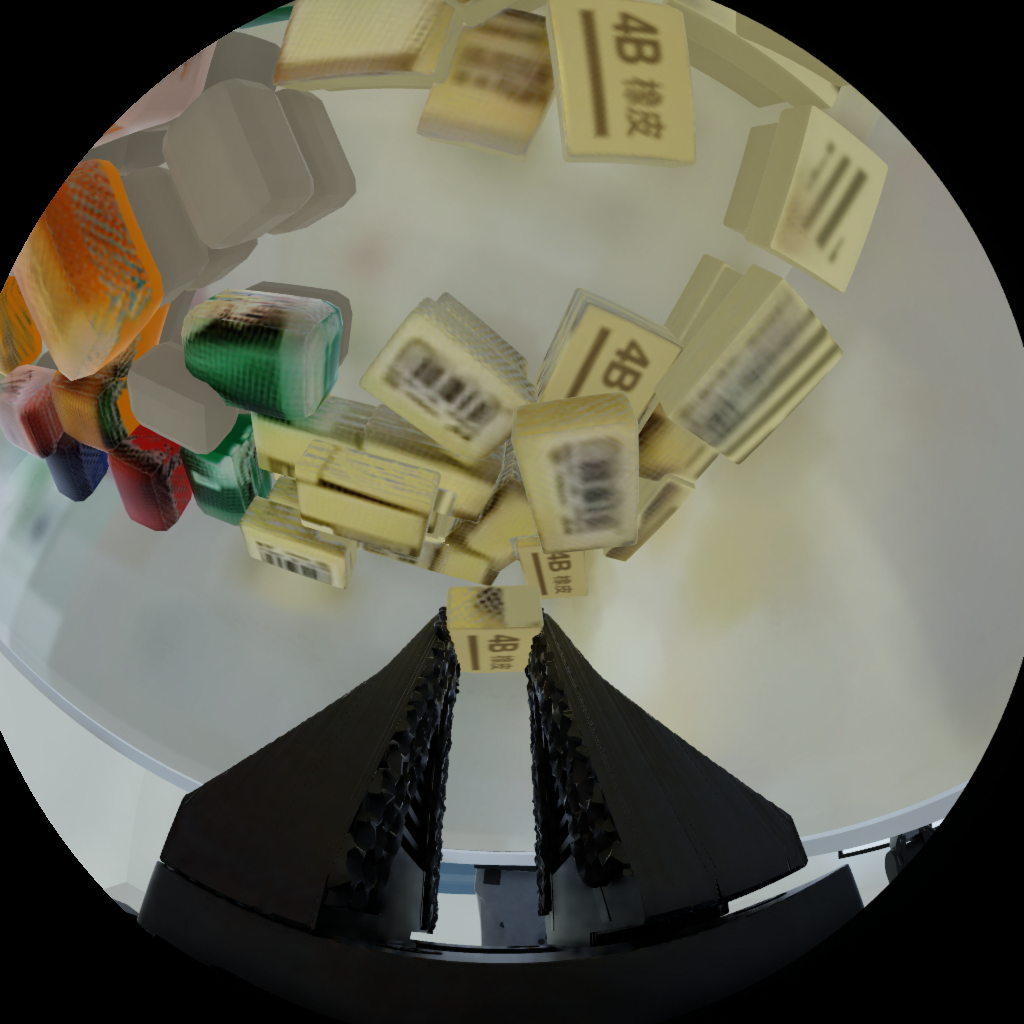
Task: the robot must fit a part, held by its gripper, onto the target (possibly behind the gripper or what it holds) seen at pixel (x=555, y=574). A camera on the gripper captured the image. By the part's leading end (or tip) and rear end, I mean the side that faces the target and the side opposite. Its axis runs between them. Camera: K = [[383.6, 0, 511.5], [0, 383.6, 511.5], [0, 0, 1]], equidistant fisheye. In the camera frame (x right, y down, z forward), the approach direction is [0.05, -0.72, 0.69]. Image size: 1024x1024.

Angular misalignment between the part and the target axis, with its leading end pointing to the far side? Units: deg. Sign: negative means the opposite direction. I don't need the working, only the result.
-2.3
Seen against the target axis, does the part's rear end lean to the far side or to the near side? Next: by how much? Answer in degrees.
Far side, 2.3 deg
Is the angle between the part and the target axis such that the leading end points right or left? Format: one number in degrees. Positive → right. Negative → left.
-6.4
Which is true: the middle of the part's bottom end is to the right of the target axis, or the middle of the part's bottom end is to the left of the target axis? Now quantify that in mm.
Left, 16.5 mm
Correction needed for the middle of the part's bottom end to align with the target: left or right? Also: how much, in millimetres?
Right, 16.5 mm
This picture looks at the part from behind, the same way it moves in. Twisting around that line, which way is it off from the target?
Clockwise.
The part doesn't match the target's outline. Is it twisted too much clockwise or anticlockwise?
clockwise
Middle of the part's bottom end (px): (492, 615)
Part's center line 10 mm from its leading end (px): (494, 650)
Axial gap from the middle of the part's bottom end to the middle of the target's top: 13.9 mm
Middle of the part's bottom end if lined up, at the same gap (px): (555, 617)
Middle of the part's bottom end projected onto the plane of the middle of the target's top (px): (496, 571)
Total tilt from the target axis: 6.8 deg
